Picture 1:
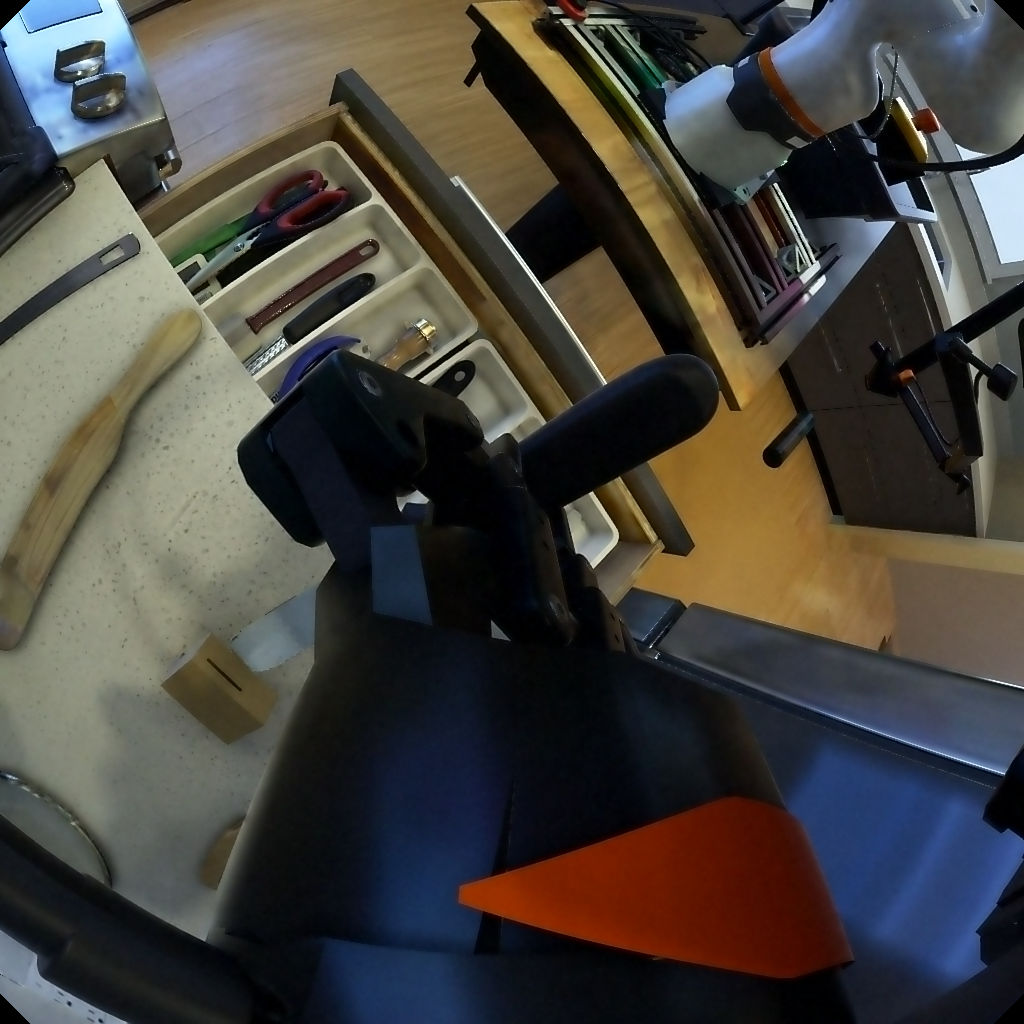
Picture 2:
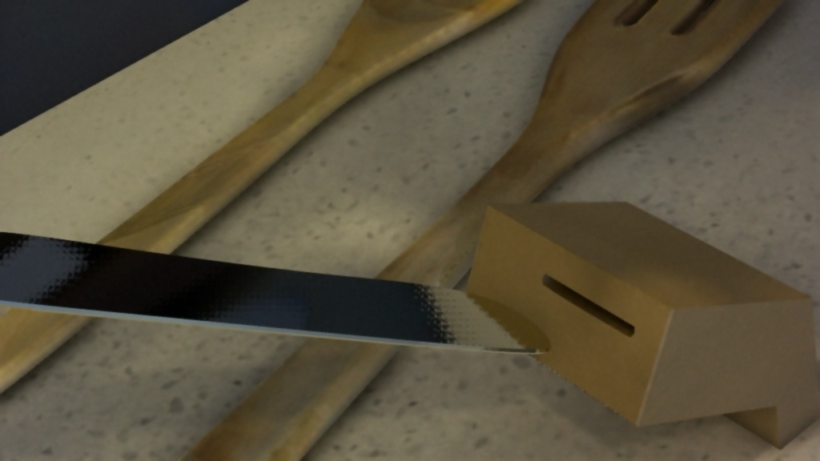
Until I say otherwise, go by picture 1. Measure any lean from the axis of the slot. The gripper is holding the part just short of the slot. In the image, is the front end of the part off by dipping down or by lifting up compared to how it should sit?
up
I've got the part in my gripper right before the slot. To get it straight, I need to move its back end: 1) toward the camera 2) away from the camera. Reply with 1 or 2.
2
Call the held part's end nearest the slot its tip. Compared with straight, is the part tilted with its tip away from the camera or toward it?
It's tilted with its tip away from the camera.
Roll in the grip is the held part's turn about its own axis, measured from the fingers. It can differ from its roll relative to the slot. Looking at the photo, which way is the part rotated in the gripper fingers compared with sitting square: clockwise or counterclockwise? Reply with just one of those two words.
clockwise
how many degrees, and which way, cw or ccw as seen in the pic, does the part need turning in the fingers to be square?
5° ccw
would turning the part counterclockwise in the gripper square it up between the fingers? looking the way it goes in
yes
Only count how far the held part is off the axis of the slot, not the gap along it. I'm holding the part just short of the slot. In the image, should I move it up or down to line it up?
down
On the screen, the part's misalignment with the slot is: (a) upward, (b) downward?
(a) upward
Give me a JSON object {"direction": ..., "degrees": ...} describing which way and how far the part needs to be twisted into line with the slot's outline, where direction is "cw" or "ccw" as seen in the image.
{"direction": "ccw", "degrees": 4}
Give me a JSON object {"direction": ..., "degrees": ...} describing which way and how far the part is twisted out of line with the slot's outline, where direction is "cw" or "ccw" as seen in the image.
{"direction": "cw", "degrees": 4}
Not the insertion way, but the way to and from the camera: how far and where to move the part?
2.3 mm closer to the camera
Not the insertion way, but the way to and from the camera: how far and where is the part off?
2.3 mm too far from the camera
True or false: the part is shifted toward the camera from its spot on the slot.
False
